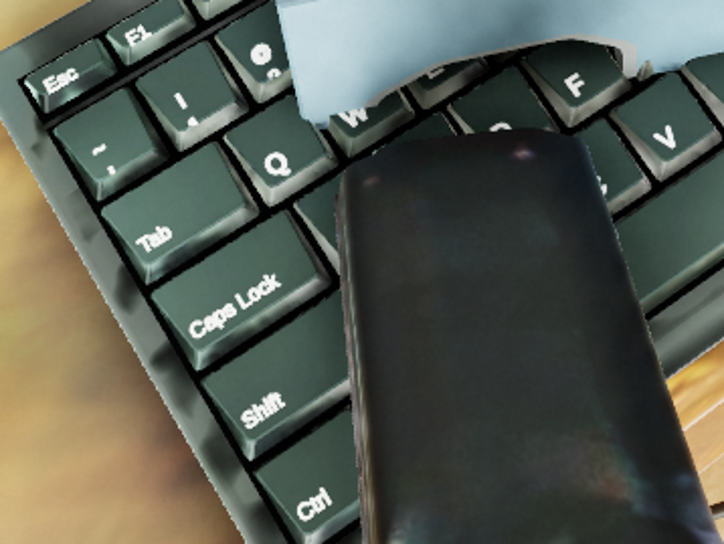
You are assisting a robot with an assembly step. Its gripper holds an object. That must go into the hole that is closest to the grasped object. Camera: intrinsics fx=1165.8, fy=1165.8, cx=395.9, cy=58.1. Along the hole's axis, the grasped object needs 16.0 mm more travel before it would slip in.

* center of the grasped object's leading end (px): [457, 153]
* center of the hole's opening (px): [494, 86]
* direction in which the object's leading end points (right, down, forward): [-0.08, -0.59, 0.80]
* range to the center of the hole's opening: 24.5 cm
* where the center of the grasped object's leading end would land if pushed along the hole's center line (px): [439, 100]
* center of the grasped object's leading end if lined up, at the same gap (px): [514, 139]
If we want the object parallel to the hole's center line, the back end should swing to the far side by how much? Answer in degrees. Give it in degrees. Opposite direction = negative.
6
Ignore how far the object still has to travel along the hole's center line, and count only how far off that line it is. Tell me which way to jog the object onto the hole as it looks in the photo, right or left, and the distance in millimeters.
Right, 11.8 millimeters
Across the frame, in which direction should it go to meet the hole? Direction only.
right
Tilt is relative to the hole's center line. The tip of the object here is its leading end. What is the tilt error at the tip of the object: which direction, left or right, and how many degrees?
Right, 5°
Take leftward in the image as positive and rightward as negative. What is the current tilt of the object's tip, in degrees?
-5°
